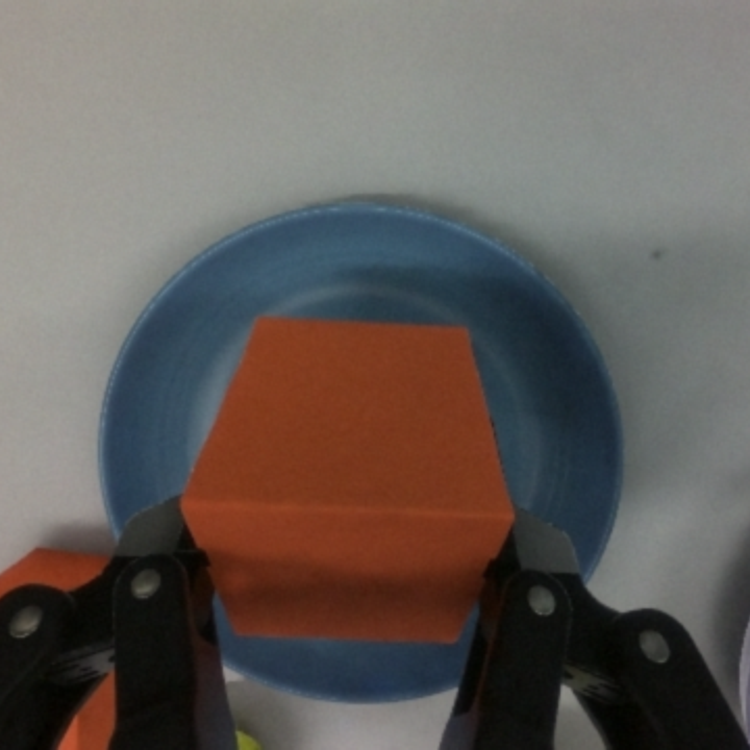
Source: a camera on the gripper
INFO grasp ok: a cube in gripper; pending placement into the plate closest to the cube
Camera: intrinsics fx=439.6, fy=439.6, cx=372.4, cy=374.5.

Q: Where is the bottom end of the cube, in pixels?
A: (359, 399)

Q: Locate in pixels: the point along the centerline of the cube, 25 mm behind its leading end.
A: (355, 460)

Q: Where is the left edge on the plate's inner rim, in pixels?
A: (104, 440)

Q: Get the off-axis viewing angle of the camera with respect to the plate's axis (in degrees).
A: 23 degrees

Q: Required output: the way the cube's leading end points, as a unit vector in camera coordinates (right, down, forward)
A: [0.02, -0.65, 0.76]

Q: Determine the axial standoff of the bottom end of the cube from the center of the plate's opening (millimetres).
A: 17.2 mm

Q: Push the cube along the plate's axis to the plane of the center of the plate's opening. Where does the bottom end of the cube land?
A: (361, 388)

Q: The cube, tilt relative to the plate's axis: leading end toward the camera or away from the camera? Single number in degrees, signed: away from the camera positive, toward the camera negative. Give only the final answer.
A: -31

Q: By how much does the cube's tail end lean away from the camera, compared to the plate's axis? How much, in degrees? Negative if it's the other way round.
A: 31

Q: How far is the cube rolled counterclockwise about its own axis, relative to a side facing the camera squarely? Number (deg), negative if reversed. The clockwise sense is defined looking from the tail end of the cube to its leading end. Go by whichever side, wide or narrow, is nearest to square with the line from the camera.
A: 1

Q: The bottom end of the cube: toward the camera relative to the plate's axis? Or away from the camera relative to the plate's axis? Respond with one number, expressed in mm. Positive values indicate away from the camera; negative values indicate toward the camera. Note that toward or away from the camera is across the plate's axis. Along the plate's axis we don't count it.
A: -34.8

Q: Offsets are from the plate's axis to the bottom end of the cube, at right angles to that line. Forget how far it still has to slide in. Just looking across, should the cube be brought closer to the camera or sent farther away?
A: farther away

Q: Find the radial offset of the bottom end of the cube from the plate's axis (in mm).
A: 35.0 mm
